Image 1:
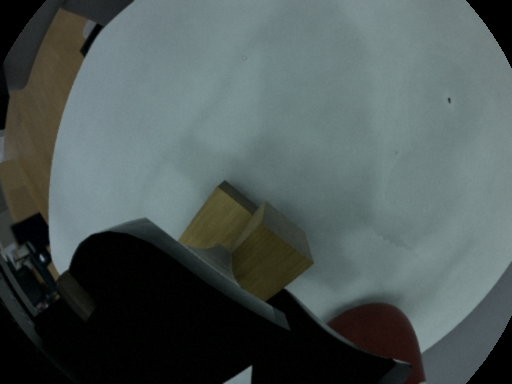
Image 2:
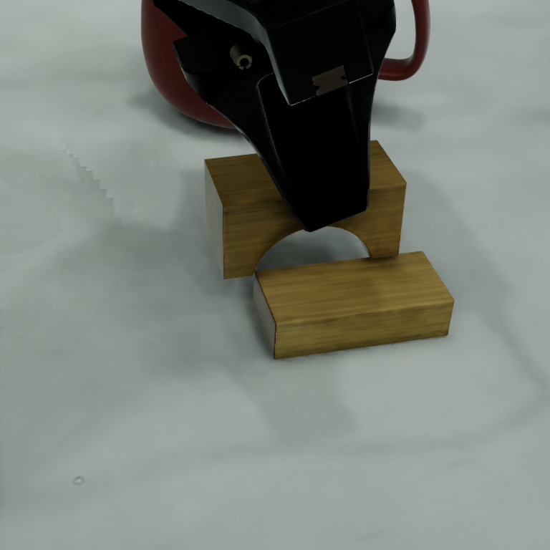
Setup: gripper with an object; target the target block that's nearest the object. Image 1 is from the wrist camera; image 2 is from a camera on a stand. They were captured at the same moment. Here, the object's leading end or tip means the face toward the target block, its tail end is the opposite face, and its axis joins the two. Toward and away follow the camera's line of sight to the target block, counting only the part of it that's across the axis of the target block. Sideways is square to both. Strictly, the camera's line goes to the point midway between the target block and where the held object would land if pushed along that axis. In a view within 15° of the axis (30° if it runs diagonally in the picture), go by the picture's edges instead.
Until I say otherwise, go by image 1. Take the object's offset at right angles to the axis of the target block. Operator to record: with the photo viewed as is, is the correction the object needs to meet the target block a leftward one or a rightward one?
Leftward

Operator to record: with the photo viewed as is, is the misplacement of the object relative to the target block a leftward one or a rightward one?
Rightward

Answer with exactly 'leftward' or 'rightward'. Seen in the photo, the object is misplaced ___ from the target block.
rightward
